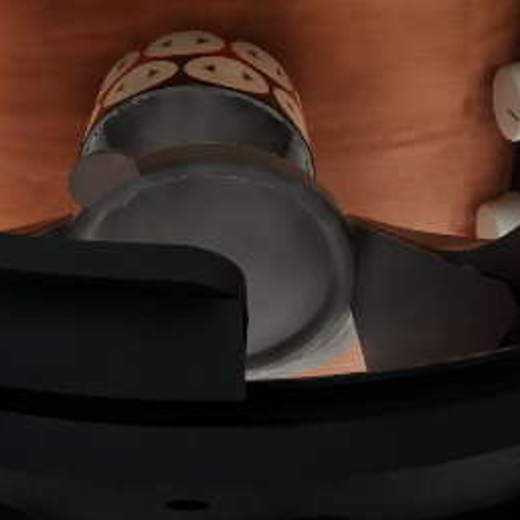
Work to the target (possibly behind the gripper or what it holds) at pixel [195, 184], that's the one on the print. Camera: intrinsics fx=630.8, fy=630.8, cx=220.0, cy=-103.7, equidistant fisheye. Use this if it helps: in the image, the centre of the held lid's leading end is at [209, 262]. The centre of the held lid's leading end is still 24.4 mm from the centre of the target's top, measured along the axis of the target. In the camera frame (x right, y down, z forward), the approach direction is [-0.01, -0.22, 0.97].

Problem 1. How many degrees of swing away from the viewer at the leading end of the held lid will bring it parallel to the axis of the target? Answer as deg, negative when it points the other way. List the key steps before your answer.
If it were straight, the held lid would be seen about 46° from end-on
It's seen about 37° from end-on
Its rear end leans 46 - 37 = 9° toward the viewer, so its leading end points away from the viewer
=> -9

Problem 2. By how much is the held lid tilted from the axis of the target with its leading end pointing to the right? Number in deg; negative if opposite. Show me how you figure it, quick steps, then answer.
Leading end at [209, 262]
10 mm back along its center line: [209, 288]
If it were straight, that would be at [209, 293]
The difference has a component of 0.4 px to the left
At about 4.52 px/mm, that's 0.4 / 4.52 = 0.1 mm
Its rear end leans asin(0.1 / 10) = 1° that way, so its leading end points to the right
=> 1

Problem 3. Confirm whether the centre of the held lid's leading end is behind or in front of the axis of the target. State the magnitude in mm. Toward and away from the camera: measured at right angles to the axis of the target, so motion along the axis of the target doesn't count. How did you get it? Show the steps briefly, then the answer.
Leading end at [209, 262], target at [195, 184]
Gap along the axis ≈ 24.4 mm
Pushed straight on, it lands at [210, 199]
Its miss has a component of 13.7 px away from the viewer
Scale that way ≈ 2.81 px/mm
Offset = 13.7 / 2.81 = 4.9 mm
=> Behind, 4.9 mm

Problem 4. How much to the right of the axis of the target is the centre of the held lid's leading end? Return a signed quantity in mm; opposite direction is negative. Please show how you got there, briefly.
Leading end at [209, 262], target at [195, 184]
Gap along the axis ≈ 24.4 mm
Pushed straight on, it lands at [210, 199]
Its miss has a component of 15.3 px to the right
Scale that way ≈ 3.79 px/mm
Offset = 15.3 / 3.79 = 4.0 mm
=> 4.0

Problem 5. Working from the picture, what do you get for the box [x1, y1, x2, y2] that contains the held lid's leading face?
[69, 141, 351, 357]

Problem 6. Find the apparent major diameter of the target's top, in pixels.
238 px

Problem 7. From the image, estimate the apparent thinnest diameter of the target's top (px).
180 px

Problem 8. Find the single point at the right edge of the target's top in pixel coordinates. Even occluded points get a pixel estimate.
[315, 185]

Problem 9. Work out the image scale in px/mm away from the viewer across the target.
2.9

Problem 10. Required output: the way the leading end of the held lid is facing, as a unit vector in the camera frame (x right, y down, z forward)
[0.00, -0.06, 1.00]

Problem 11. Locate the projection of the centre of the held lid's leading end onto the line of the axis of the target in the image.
[192, 248]

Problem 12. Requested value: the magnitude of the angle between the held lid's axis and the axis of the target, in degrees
9°
